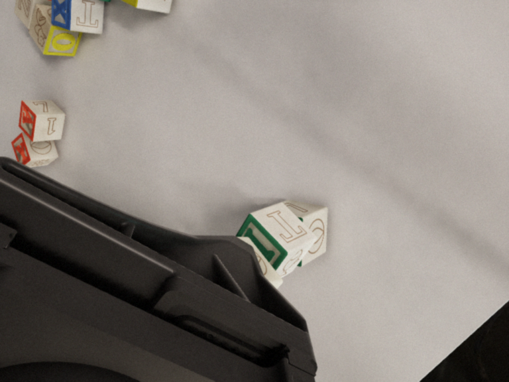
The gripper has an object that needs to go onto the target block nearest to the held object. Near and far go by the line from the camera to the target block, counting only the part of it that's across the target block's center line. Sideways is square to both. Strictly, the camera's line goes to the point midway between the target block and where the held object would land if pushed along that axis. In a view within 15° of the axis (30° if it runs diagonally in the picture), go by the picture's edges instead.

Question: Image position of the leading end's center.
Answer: [248, 278]
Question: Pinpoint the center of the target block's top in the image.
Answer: [255, 252]
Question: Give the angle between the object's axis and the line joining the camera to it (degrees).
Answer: 35
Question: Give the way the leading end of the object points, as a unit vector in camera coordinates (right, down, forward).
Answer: [0.56, 0.10, 0.82]
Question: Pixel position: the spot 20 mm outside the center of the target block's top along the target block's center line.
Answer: [230, 264]
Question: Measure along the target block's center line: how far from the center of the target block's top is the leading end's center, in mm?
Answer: 12.9 mm
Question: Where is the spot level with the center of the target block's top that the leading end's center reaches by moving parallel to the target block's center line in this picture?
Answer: [263, 270]
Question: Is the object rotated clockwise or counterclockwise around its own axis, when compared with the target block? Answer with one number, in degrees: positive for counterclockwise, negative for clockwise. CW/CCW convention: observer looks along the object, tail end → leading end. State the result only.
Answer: 0
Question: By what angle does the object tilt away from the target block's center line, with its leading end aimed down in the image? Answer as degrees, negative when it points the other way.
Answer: 13
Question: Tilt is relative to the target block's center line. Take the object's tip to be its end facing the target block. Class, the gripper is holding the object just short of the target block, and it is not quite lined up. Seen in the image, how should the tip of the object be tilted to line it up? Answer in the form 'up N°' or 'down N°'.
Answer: up 13°
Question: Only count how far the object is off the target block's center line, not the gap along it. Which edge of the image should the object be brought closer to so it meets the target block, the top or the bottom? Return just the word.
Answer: top
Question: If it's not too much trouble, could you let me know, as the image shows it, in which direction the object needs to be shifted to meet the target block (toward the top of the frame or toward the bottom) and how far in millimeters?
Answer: Toward the top of the frame, 10.2 mm
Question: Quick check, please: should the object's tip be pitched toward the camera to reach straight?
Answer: Yes
